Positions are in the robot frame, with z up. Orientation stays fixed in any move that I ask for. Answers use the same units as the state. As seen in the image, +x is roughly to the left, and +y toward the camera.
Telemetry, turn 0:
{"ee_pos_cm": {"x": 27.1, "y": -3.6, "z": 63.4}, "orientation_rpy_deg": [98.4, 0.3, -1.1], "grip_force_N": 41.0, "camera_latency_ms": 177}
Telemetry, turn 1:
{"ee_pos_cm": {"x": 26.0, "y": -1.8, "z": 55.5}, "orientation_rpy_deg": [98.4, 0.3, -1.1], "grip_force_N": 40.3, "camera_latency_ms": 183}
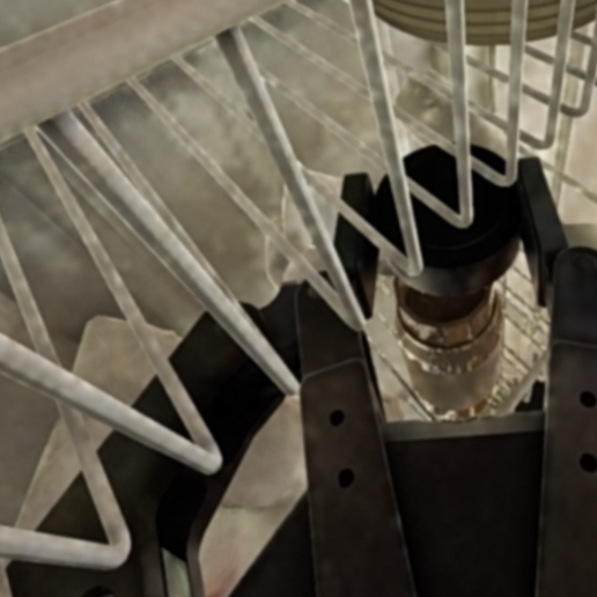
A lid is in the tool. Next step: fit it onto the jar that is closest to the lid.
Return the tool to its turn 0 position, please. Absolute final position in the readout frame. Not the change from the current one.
{"x": 27.1, "y": -3.6, "z": 63.4}

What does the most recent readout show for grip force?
40.3 N

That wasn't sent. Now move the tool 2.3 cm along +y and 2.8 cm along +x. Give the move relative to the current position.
{"x": 2.8, "y": 2.3, "z": 0.0}

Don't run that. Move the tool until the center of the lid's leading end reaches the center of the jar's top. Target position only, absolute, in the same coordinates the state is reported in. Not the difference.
{"x": 26.6, "y": -2.4, "z": 51.6}
